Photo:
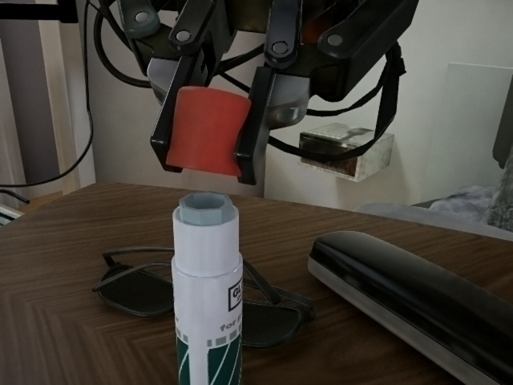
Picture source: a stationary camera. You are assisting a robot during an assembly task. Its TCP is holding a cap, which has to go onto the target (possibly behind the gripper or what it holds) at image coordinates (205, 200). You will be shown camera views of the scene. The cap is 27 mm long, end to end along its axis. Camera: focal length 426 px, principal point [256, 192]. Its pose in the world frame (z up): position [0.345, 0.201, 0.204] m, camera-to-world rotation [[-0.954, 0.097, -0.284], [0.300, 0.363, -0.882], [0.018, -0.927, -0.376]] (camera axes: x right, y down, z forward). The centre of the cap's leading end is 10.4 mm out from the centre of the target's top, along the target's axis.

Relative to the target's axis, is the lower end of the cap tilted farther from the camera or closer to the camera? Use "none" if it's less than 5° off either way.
closer

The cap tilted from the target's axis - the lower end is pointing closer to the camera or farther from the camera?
closer

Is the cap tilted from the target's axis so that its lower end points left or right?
left

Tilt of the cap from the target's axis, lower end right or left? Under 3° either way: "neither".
left

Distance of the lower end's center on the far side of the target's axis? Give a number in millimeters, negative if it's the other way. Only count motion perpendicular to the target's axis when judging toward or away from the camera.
2.4

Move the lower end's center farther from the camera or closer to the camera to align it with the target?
closer

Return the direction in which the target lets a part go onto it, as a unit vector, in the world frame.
[0.00, 0.00, -1.00]

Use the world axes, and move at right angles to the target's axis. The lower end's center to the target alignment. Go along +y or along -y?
+y

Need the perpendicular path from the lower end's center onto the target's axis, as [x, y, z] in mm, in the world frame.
[0.2, 2.4, 0.0]

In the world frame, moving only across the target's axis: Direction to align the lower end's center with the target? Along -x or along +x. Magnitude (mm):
+x, 0.2 mm
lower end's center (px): [204, 170]
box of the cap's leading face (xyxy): [165, 164, 241, 176]
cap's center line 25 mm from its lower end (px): [215, 99]
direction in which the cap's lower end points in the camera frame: [-0.17, 0.98, 0.05]
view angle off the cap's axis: 89°
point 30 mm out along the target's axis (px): [203, 116]
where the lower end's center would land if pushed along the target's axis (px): [204, 198]
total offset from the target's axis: 2.4 mm
